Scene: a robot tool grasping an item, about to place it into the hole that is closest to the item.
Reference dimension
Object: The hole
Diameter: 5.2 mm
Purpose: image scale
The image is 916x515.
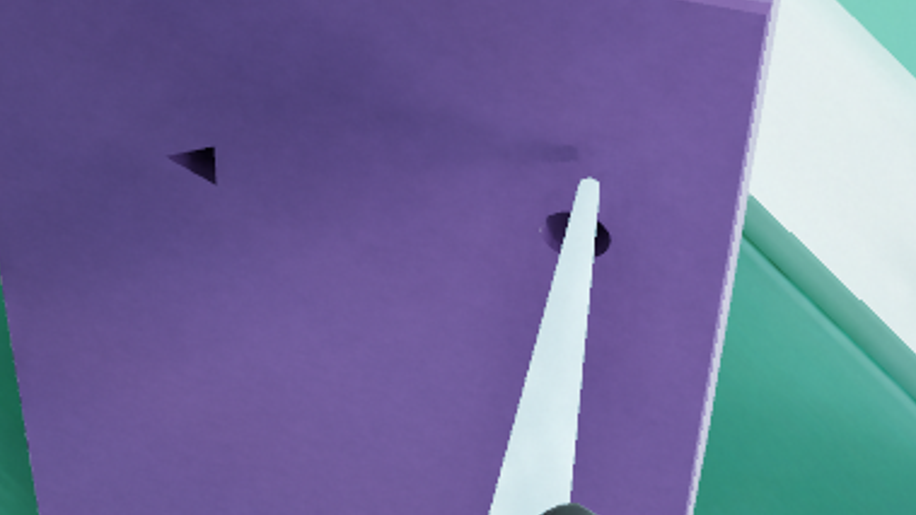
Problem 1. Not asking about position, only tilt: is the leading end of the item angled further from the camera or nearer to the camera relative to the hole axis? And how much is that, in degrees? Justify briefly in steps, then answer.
If it were straight, the item would be seen about 50° from end-on
It's seen about 47° from end-on
Its back end leans 50 - 47 = 3° nearer to the camera, so its leading end points further from the camera
So: 3° further
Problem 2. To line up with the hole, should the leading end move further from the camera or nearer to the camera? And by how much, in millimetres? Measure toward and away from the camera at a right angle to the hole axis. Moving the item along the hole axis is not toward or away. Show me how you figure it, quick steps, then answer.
Leading end at [589, 185], hole at [575, 235]
Gap along the axis ≈ 3.0 mm
Pushed straight in, it lands at [597, 153]
Its miss has a component of 85.0 px nearer to the camera
Scale that way ≈ 8.98 px/mm
Offset = 85.0 / 8.98 = 9.5 mm
So: 9.5 mm further
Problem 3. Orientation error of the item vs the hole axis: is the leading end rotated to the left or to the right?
left
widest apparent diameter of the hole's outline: 72 px
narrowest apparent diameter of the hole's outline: 45 px
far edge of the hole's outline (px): [570, 257]
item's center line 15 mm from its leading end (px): [559, 352]
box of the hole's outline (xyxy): [540, 211, 610, 258]
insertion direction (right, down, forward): [0.22, -0.69, 0.69]
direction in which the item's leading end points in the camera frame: [0.17, -0.66, 0.73]
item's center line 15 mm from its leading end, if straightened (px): [547, 358]
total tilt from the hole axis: 4°
